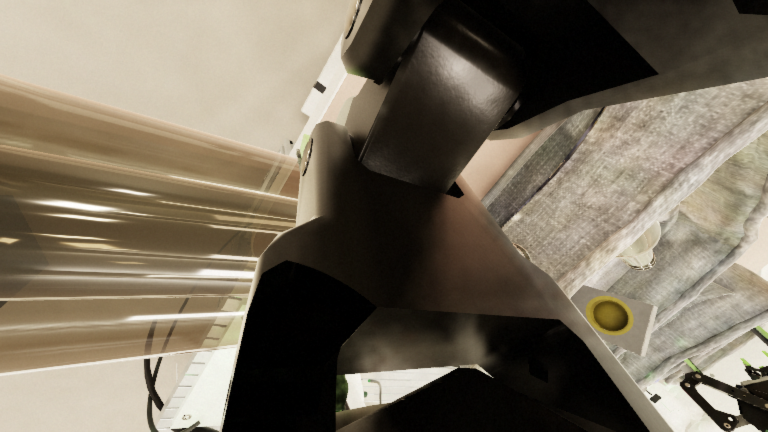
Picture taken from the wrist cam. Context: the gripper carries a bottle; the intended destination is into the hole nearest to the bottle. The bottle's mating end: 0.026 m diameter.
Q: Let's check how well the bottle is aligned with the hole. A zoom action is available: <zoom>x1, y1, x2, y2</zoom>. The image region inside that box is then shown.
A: <zoom>440, 190, 640, 390</zoom>
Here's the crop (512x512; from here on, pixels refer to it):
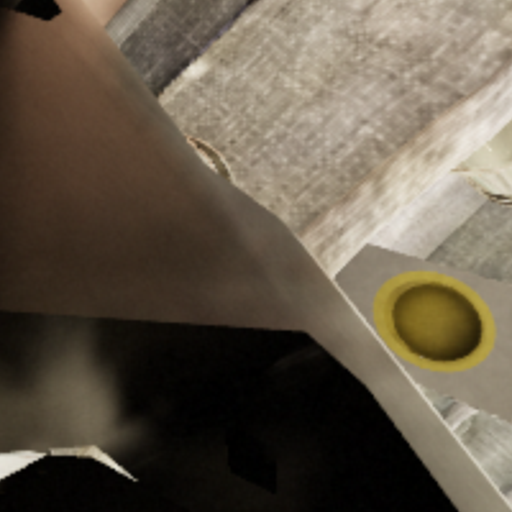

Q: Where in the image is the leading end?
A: (181, 192)

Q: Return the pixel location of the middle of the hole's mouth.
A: (430, 320)

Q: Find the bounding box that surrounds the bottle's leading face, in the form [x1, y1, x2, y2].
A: [129, 136, 241, 250]

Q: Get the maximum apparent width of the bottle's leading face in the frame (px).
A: 117

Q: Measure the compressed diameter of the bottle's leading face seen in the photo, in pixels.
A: 108

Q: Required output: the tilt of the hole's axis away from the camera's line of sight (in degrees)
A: 14

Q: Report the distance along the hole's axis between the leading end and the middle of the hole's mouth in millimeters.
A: Unclear when looking along the axis: probably 155 to 190 mm. A side view would settle it.

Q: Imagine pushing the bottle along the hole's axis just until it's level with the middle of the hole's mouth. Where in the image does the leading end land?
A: (438, 302)

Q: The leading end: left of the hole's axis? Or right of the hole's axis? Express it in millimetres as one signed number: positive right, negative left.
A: 5

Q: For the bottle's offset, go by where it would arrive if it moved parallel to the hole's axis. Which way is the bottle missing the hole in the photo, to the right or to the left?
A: It's missing it to the right.

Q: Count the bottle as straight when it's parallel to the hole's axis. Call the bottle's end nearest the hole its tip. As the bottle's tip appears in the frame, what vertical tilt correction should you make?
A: Tip tilted down

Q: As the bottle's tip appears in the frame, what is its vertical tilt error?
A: Tip tilted up

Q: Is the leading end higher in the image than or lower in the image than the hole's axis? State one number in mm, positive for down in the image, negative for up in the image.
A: -6
